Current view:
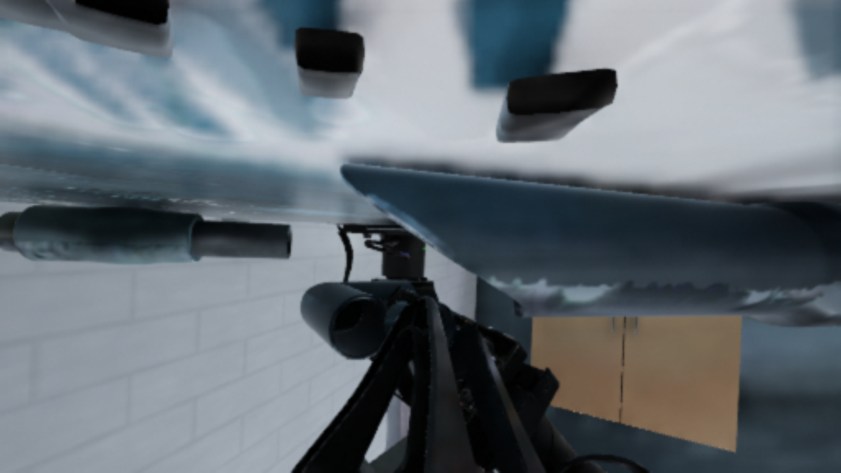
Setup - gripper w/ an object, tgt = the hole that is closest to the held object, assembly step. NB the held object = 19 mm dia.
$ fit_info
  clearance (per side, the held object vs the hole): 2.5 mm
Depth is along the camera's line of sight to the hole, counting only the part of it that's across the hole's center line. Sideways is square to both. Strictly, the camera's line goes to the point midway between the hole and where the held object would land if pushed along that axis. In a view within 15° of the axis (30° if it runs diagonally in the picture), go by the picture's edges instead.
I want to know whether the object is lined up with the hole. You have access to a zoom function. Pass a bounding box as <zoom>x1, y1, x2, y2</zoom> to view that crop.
<zoom>310, 250, 490, 430</zoom>
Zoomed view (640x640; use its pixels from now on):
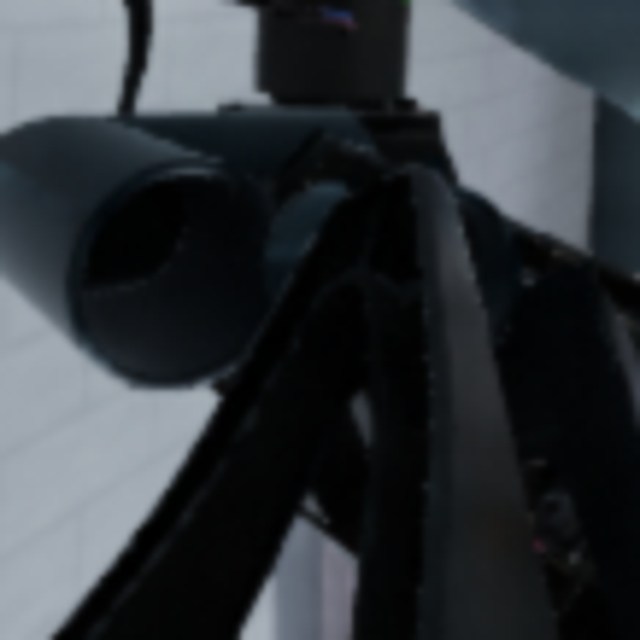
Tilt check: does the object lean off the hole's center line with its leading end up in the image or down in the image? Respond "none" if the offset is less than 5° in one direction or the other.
down
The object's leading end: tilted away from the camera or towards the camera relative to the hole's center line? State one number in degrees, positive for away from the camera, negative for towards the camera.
-2
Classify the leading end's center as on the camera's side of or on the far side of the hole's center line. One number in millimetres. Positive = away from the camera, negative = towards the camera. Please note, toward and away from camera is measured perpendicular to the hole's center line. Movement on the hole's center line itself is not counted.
14
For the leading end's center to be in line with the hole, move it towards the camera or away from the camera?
towards
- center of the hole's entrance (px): [183, 276]
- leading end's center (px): [326, 263]
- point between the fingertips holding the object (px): [472, 244]
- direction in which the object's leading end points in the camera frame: [-0.62, 0.14, 0.77]
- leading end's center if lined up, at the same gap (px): [196, 283]
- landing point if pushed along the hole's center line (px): [311, 256]
